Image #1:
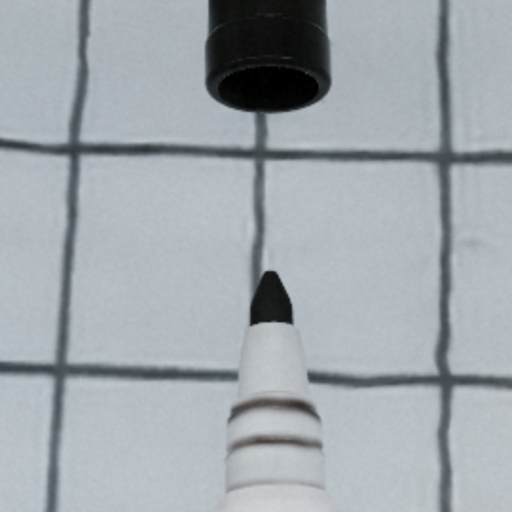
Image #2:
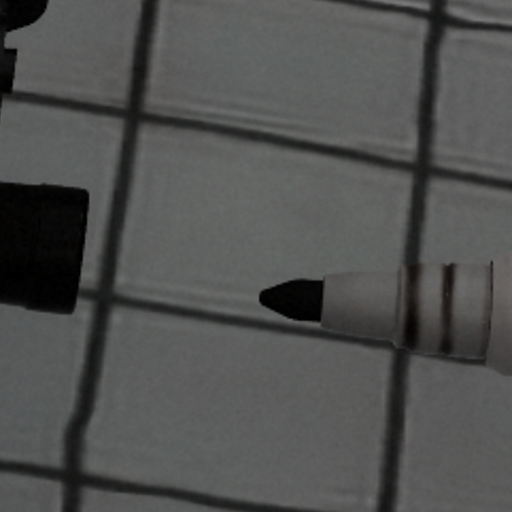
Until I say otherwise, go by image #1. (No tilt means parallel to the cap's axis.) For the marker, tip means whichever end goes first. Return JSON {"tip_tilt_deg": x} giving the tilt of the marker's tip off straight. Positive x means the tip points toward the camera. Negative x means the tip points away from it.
{"tip_tilt_deg": -4}
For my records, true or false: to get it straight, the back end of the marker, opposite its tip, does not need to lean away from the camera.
False
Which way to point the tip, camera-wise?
Toward the camera.
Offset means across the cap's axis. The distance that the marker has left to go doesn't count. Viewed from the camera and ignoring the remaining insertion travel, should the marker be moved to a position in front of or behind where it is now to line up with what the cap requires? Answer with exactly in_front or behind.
in_front
